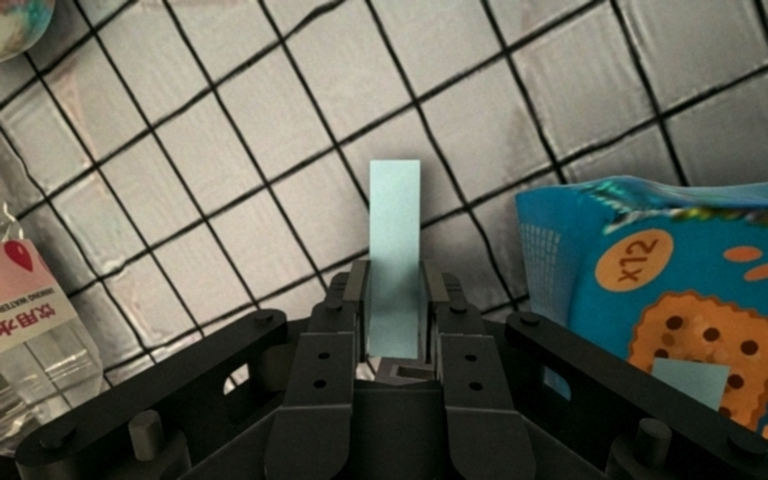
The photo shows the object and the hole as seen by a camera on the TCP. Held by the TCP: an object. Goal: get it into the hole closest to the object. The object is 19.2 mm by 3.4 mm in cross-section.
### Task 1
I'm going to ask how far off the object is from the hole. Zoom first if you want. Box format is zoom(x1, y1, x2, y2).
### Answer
zoom(240, 90, 540, 390)
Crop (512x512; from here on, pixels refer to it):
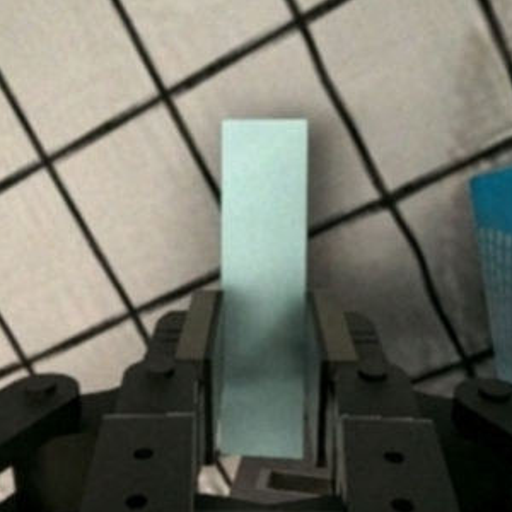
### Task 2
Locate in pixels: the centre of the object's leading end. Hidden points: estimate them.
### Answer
(262, 453)
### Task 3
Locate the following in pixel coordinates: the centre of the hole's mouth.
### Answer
(316, 485)
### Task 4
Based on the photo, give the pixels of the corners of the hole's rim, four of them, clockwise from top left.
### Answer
(270, 470), (366, 483), (366, 501), (265, 488)
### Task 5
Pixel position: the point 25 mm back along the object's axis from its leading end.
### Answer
(262, 346)
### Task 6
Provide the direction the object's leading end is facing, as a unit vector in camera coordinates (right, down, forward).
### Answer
[-0.01, 1.00, 0.08]
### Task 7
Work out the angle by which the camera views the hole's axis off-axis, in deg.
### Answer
56
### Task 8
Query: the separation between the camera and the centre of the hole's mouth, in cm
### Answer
17.3 cm
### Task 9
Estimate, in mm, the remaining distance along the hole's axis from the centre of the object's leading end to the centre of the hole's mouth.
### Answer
7.8 mm
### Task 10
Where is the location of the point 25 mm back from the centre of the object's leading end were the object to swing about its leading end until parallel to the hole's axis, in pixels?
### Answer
(265, 353)
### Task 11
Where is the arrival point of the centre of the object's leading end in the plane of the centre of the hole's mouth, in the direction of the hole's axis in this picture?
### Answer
(261, 483)
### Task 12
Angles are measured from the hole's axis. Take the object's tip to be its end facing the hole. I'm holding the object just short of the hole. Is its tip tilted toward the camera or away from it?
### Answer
Toward the camera.
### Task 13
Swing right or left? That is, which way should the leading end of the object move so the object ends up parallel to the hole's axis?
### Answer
left
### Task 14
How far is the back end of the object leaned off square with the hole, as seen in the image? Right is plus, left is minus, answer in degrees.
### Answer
-2°
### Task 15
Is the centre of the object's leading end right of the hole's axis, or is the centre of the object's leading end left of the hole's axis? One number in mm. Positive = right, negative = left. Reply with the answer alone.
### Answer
-12.9
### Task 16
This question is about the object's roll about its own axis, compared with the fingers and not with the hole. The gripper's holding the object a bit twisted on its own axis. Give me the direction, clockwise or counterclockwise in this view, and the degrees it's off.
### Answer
Clockwise, 7°
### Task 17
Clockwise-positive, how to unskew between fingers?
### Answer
-7°
